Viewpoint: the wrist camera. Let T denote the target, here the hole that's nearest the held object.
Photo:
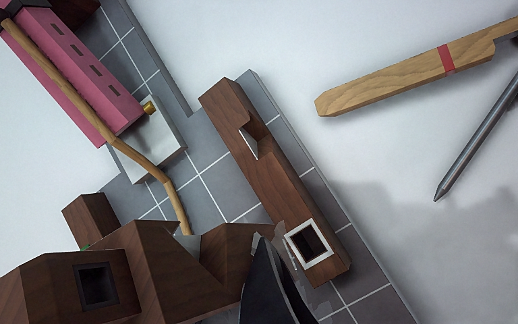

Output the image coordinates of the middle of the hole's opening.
(308, 244)
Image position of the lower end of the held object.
(282, 258)
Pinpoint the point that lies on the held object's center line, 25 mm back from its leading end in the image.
(253, 264)
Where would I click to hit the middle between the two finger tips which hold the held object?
(242, 256)
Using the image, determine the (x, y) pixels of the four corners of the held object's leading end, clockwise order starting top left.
(267, 250), (286, 241), (297, 267), (278, 276)
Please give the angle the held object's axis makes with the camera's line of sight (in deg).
22°
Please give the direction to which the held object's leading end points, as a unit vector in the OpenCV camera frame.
[0.42, 0.16, 0.89]
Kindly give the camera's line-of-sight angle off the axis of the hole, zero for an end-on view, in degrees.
18°
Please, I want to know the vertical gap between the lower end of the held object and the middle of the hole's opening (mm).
27.7 mm
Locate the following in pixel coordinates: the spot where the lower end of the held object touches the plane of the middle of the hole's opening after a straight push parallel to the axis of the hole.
(300, 243)
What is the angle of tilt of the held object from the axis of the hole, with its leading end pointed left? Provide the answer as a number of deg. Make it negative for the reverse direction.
-5
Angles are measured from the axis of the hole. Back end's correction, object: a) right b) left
a
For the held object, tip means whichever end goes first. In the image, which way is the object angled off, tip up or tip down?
Tip down
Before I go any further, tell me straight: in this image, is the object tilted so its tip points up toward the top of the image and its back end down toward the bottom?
No
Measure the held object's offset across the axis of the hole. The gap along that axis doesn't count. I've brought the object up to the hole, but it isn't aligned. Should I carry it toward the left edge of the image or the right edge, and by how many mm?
The right edge, 3.8 mm
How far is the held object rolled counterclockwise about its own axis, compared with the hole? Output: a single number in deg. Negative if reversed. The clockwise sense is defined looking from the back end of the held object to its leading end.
-5
